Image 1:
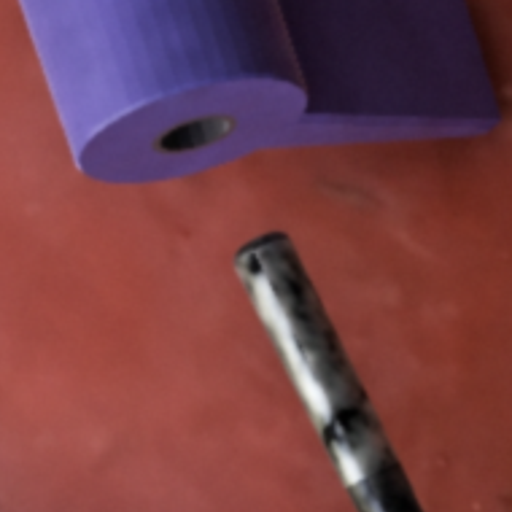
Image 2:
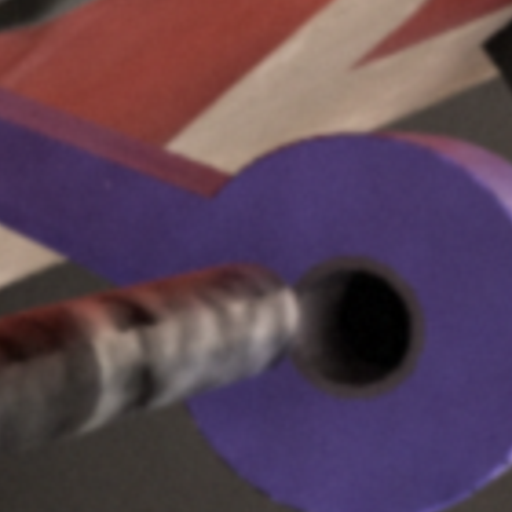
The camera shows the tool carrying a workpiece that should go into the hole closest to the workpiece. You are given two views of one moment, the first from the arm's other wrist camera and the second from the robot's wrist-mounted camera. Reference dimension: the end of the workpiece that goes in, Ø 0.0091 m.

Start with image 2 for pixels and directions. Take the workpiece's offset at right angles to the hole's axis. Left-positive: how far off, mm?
4.5 mm
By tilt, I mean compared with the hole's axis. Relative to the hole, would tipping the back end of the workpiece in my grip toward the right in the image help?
Yes
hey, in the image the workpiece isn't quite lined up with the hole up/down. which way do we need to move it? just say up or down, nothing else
down
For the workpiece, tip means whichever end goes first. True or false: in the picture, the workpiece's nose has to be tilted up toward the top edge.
False
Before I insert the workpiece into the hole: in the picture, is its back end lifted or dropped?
Dropped
